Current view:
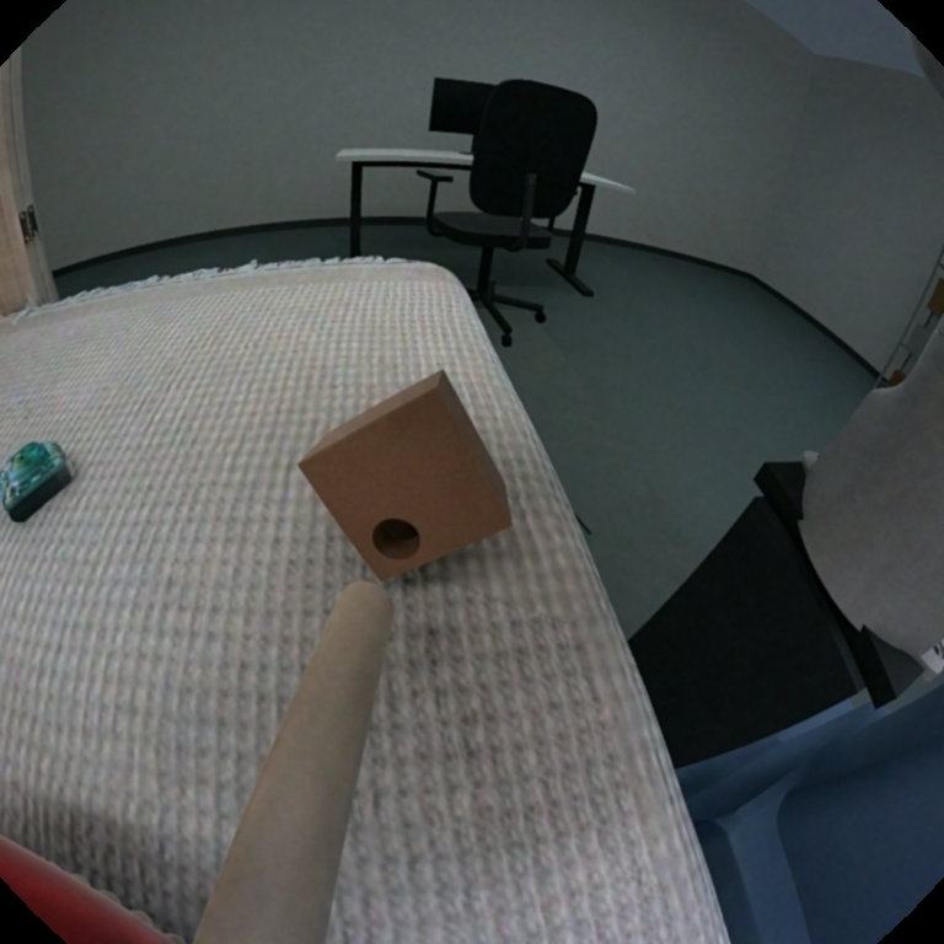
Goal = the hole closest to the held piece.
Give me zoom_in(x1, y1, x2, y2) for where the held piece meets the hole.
zoom_in(200, 510, 550, 860)
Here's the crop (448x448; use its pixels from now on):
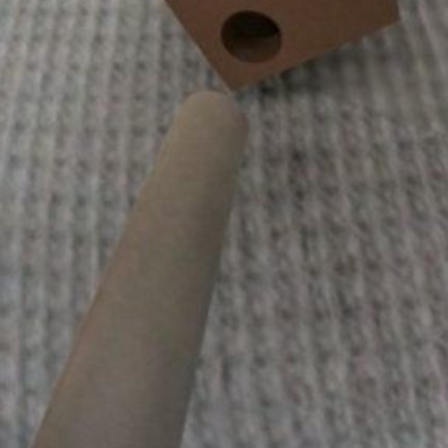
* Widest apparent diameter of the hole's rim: 63 px
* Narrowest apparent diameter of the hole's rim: 51 px
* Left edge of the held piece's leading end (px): (182, 106)
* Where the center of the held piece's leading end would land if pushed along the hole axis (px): (241, 33)
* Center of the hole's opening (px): (251, 37)
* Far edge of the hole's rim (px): (243, 62)
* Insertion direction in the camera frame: [0.00, -0.39, 0.92]
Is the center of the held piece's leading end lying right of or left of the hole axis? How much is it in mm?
3 mm left
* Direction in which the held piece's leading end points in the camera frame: [-0.03, -0.25, 0.97]
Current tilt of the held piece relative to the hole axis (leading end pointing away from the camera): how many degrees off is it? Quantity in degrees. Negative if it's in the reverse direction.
8.9
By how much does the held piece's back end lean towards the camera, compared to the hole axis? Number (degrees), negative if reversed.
8.9
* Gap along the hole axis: 35 mm
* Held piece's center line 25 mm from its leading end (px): (190, 189)
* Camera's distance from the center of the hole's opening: 14.8 cm
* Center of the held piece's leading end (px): (215, 117)
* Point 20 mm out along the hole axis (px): (238, 82)
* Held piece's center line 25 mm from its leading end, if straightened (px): (189, 204)
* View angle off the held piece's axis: 33.8 deg
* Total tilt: 9.0 deg
